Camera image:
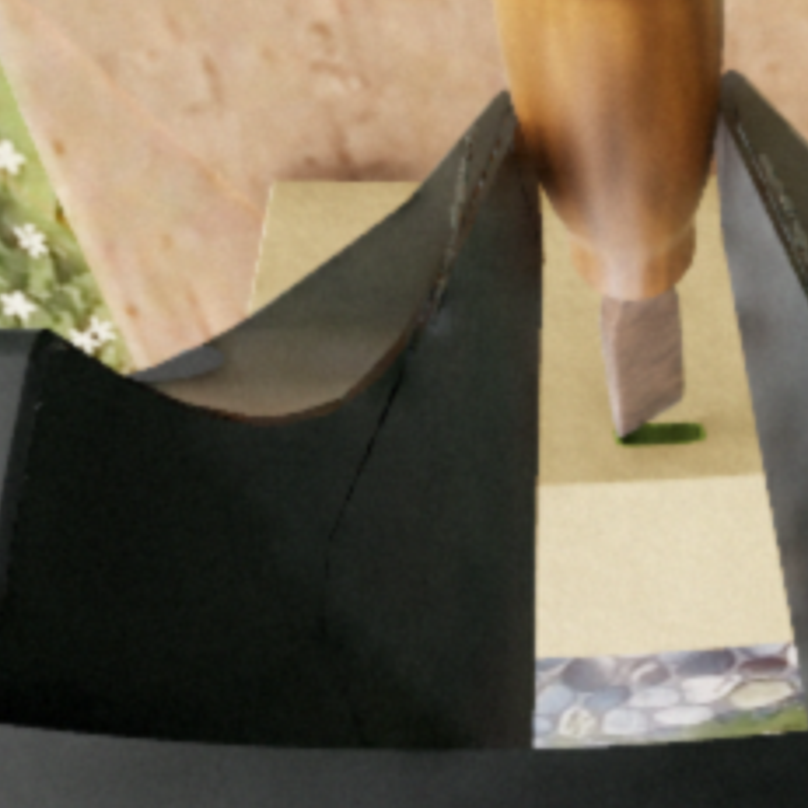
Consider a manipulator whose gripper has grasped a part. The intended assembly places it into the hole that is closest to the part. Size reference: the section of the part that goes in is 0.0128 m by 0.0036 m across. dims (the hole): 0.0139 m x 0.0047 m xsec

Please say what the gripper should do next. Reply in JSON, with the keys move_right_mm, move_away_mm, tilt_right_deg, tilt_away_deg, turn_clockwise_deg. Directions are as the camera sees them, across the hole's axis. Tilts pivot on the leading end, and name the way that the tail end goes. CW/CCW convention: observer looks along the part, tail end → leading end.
{"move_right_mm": 1.8, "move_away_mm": 0.5, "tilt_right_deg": 3, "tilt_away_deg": 26, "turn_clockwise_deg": 27}
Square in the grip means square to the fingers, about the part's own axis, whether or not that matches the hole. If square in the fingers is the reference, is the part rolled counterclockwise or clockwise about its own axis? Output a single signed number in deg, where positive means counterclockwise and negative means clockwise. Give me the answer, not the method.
29
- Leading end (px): (650, 418)
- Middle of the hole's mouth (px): (659, 434)
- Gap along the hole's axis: 4.4 mm
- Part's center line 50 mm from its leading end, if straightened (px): (666, 186)
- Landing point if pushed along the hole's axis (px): (649, 435)
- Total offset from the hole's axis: 1.8 mm
